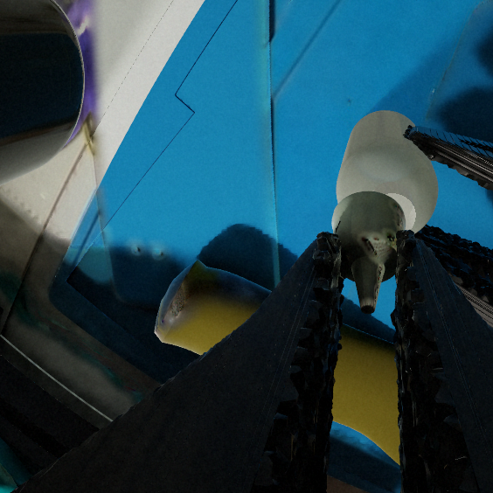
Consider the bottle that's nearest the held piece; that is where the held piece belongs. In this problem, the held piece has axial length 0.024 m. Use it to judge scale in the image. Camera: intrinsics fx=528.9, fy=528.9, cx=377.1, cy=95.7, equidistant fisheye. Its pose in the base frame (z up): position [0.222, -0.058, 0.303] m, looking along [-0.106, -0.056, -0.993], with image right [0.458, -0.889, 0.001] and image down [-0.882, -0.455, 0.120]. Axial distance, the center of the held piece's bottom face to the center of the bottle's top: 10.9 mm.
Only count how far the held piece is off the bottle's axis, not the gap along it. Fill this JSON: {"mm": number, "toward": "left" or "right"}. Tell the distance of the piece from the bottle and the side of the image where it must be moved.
{"mm": 5, "toward": "right"}
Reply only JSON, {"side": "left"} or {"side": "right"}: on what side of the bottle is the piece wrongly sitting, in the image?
{"side": "left"}
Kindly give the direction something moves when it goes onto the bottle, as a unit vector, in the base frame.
[0.00, 0.00, -1.00]
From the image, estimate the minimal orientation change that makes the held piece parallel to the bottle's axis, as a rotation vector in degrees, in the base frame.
[-9, 17, 0]
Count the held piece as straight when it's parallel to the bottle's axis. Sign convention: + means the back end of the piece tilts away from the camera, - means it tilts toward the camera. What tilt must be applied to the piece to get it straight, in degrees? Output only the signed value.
-19.6
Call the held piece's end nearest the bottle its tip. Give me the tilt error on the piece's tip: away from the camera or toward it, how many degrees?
Toward the camera, 19.6°
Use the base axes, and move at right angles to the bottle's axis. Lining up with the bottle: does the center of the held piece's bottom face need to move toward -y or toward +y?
-y
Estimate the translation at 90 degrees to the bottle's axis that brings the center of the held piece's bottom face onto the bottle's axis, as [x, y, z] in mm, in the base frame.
[-0.5, -5.8, 0.0]
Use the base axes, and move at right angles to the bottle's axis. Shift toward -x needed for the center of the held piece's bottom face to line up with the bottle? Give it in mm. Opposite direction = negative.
+1
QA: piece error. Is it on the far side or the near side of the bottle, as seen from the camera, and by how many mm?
Near side, 3 mm
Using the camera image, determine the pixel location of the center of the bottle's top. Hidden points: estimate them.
[391, 216]
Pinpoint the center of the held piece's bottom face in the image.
[368, 219]
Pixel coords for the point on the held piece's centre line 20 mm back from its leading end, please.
[367, 293]
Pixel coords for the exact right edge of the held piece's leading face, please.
[405, 219]
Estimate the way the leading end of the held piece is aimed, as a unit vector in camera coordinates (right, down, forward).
[0.00, -0.45, 0.89]
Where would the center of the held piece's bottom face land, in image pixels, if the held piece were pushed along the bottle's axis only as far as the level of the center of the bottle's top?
[369, 202]
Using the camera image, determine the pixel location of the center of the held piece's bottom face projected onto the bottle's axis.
[393, 234]
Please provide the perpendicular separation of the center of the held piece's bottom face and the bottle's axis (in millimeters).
6 mm
